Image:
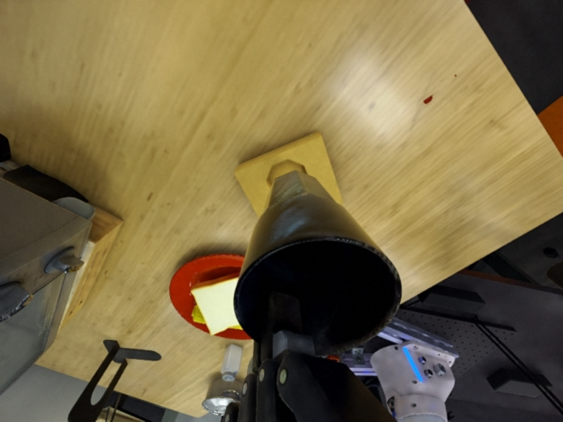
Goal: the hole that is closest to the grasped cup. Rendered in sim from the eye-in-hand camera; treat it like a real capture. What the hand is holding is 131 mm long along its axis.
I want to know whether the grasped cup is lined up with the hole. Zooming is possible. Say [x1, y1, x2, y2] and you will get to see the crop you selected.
[110, 80, 410, 380]
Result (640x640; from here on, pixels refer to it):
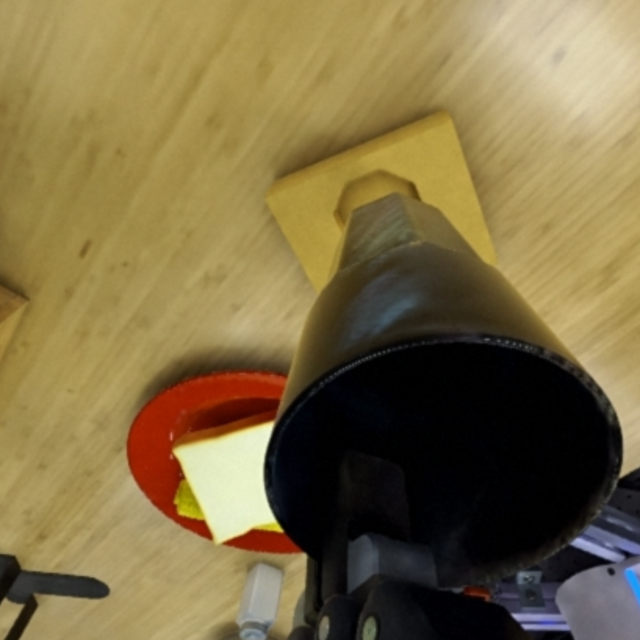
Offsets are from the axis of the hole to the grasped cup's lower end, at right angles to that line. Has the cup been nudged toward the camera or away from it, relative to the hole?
Toward it
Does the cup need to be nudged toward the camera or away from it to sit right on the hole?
Away from it
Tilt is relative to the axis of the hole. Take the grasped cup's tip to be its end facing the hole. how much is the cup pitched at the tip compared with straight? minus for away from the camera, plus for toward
-3°
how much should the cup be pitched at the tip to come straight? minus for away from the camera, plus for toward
+3°
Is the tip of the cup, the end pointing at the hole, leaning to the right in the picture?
No
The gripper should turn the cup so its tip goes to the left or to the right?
So the tip goes to the right.
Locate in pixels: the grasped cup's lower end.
x=394, y=248
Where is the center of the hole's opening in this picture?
x=379, y=214
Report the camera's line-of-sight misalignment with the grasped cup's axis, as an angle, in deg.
23
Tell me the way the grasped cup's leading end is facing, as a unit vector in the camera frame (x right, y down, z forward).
[-0.02, -0.45, 0.89]
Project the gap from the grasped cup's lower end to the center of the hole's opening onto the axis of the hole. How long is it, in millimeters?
Can't tell exactly at this size: probably 66 to 98 mm. A closer look would help.
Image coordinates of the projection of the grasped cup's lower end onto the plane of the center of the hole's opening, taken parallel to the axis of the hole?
x=392, y=188
